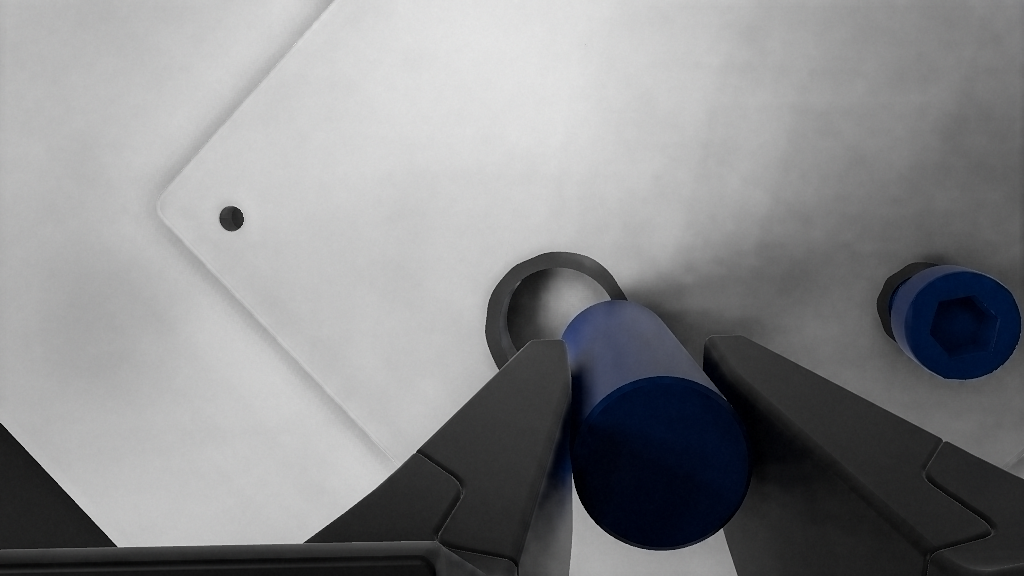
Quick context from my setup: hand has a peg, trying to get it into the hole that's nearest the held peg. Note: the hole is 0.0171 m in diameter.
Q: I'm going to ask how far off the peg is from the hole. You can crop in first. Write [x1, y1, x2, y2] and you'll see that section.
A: [460, 160, 840, 540]
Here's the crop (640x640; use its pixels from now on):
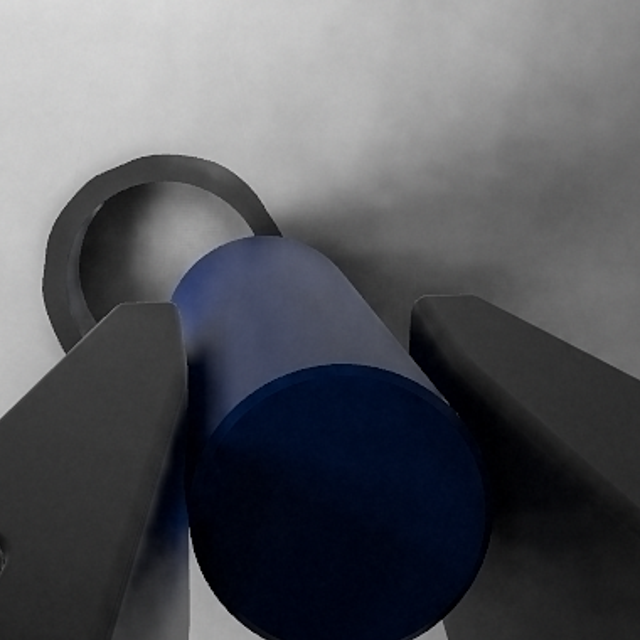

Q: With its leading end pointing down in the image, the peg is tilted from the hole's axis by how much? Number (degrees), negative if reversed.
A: -1

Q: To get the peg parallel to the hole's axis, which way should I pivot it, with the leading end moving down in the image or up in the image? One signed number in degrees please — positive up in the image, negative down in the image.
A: -1

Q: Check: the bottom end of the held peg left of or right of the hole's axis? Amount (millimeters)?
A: Right, 8 mm

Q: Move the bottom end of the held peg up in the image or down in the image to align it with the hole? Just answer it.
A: Up

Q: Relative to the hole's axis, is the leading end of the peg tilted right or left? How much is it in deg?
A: Left, 8°

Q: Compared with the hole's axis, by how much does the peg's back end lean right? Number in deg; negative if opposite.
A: 8
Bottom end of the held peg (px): (263, 332)
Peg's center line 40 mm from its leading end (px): (321, 468)
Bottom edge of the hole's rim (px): (164, 383)
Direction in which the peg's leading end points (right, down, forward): [0.02, -0.13, 0.99]
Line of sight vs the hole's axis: 11°
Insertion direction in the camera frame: [0.16, -0.11, 0.98]

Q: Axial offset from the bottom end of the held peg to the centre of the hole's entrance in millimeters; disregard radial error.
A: Can't tell exactly when looking along the axis: about 0 to 15 mm. A look from the side would settle it.
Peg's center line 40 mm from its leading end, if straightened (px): (225, 454)
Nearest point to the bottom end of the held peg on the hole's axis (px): (161, 287)
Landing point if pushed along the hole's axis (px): (264, 326)
